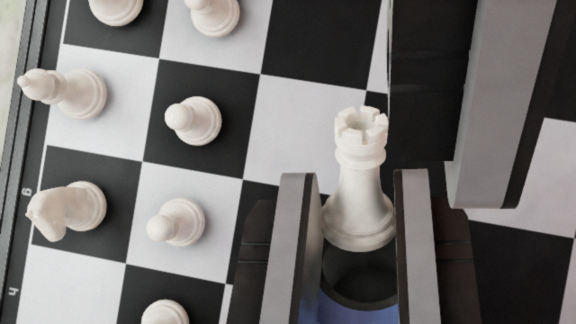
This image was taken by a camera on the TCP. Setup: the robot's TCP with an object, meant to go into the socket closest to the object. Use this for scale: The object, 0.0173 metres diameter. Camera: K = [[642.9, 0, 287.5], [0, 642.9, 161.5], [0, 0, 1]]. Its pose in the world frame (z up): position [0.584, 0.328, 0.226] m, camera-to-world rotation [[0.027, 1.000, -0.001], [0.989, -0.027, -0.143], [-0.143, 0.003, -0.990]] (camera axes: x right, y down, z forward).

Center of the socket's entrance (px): (366, 262)
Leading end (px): (358, 225)
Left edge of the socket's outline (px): (322, 265)
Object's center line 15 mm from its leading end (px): (359, 174)
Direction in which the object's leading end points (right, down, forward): [0.05, 0.78, 0.63]
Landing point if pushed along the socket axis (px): (359, 237)
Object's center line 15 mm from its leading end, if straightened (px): (355, 182)
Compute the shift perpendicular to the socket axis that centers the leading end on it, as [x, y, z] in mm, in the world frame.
[5.2, 1.7, 4.7]
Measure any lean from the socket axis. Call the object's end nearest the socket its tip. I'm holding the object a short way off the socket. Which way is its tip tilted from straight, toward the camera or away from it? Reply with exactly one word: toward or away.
toward
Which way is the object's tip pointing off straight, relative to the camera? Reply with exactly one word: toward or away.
toward
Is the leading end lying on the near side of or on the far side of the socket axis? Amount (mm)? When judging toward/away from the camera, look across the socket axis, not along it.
Far side, 7 mm
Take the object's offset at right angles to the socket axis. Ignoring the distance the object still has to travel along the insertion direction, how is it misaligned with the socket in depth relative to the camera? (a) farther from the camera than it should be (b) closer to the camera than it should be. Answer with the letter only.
a
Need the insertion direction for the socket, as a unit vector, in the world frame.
[0.67, 0.00, -0.74]
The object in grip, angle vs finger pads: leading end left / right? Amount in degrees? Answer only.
Left, 4 degrees
